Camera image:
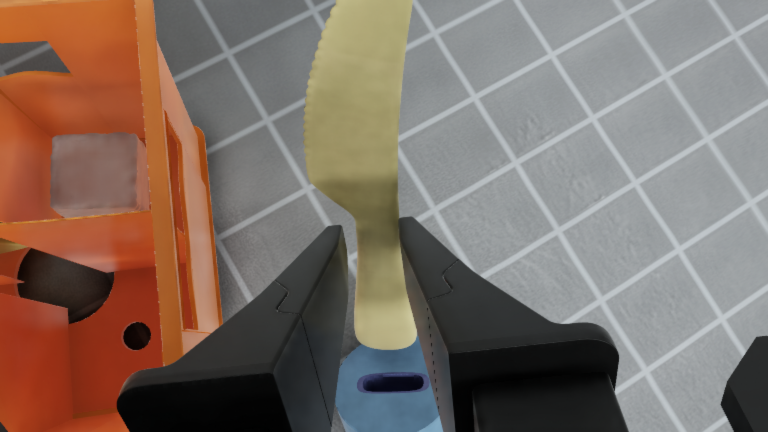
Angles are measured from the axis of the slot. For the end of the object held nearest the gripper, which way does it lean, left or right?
right

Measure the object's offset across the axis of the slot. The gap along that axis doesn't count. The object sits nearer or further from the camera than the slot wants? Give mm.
Further, 7.0 mm.

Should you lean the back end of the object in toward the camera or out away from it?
away
